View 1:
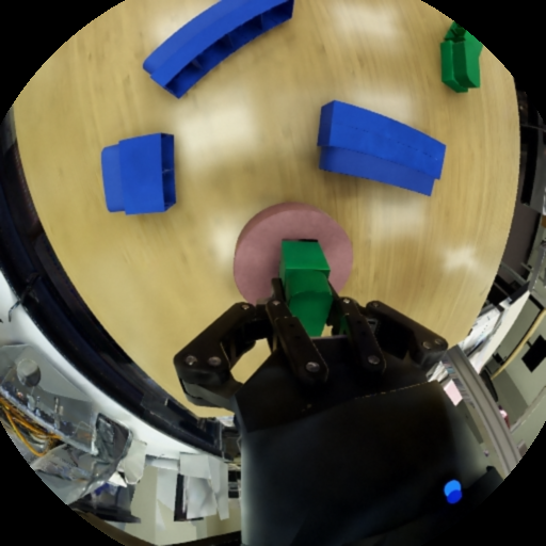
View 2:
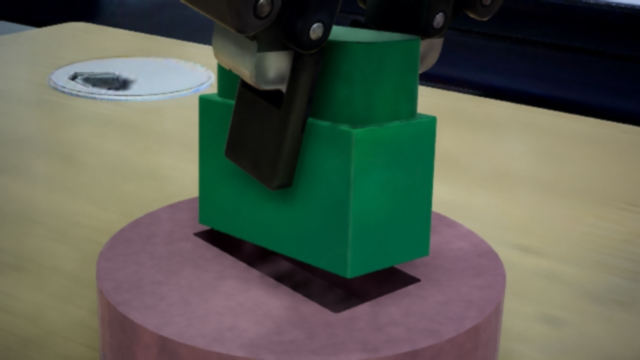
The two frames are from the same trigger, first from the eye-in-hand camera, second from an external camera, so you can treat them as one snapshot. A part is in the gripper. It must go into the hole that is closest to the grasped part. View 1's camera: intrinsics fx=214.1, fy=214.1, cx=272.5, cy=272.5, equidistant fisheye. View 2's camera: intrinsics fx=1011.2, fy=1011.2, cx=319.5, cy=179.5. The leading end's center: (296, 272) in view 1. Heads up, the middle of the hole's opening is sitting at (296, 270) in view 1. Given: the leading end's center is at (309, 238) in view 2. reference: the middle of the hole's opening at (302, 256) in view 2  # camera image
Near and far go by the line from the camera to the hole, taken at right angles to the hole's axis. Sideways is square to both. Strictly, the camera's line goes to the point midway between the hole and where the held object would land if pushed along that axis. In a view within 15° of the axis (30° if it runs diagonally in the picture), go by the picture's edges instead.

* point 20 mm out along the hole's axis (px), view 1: (300, 283)
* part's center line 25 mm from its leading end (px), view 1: (300, 291)
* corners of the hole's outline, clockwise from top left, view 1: (282, 238), (318, 239), (307, 297), (276, 298)
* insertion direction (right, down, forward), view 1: [-0.11, -0.53, 0.84]
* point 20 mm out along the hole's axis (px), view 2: (304, 190)
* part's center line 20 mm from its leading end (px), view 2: (311, 168)
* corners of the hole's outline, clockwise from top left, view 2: (191, 233), (275, 209), (422, 280), (336, 314)
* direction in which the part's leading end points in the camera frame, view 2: [-0.03, 0.97, 0.24]
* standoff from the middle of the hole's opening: 6 mm
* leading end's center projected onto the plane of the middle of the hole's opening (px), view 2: (308, 257)
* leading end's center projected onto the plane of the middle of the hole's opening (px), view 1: (295, 269)

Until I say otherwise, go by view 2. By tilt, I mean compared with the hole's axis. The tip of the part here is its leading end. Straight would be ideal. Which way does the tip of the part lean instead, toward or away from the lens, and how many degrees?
Toward the lens, 6.4°

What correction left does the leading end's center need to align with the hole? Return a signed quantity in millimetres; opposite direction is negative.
+2

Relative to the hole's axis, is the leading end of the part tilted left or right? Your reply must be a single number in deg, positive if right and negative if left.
+0.3
